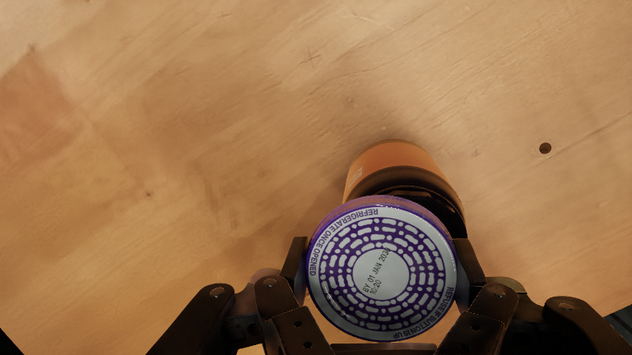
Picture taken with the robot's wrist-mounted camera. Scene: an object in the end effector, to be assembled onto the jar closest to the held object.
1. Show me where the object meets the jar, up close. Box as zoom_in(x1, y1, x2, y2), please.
zoom_in(200, 45, 510, 355)
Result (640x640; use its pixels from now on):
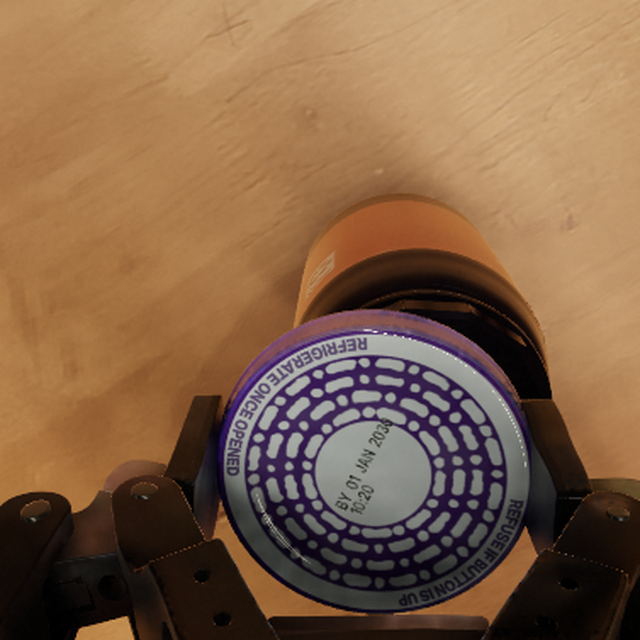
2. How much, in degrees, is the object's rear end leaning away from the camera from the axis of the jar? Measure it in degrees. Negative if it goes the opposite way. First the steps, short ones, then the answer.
If it were straight, the object would be seen about 27° from end-on
It's seen about 26° from end-on
Its rear end leans 27 - 26 = 1° toward the camera, so its leading end points away from the camera
=> -1
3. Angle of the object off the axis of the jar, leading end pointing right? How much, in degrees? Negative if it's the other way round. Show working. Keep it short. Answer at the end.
Leading end at (371, 456)
10 mm back along its center line: (372, 478)
If it were straight, that would be at (372, 479)
The difference has a component of 0.0 px right
At about 4.9 px/mm, that's 0.0 / 4.9 = 0.0 mm
Its rear end leans asin(0.0 / 10) = 0° that way
=> 0
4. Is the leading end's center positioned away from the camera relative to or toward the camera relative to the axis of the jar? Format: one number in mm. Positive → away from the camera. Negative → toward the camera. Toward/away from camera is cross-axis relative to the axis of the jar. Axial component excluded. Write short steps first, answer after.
Leading end at (371, 456), jar at (426, 424)
Gap along the axis ≈ 23.7 mm
Pushed straight on, it lands at (369, 410)
Its miss has a component of 18.9 px toward the camera
Scale that way ≈ 3.8 px/mm
Offset = 18.9 / 3.8 = 5.0 mm
=> -5.0
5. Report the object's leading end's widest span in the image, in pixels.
313 px
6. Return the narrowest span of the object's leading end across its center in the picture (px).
282 px
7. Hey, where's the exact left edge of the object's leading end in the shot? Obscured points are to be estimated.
(220, 470)
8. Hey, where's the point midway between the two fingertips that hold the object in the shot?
(370, 420)
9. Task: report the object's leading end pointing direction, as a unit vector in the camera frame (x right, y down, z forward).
[0.13, -0.25, 0.96]
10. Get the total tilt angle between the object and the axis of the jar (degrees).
1 degree
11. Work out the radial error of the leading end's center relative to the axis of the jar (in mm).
14.2 mm
